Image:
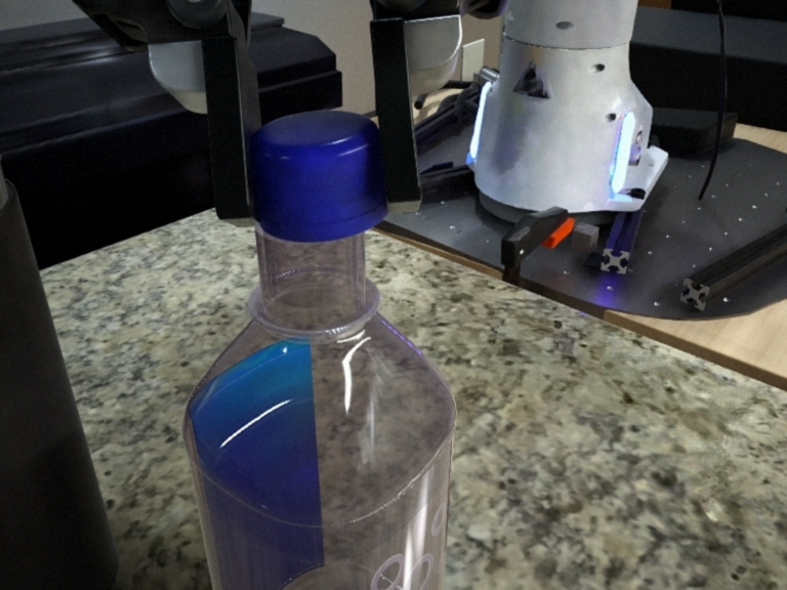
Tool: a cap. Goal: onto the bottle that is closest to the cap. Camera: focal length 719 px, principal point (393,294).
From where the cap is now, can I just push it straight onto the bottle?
Not yet. Tilt the cap's back end 5° to the right, pivoting on its bottom. Shift the cap 3.5 mm to the left and 1.2 mm away from the viewer. Then guide it straight on.
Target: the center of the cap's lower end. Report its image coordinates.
(324,212)
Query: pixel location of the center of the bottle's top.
(309,220)
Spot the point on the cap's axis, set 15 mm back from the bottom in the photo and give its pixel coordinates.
(315,149)
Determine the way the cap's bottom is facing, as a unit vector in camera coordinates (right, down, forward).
[0.08, 0.85, 0.52]
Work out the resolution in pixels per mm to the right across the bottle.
4.4
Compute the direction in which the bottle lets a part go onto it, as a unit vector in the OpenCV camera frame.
[0.00, 0.86, 0.51]
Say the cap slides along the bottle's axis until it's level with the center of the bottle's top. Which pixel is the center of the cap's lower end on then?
(325,222)
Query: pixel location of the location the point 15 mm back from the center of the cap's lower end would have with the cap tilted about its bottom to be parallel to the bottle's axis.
(321,148)
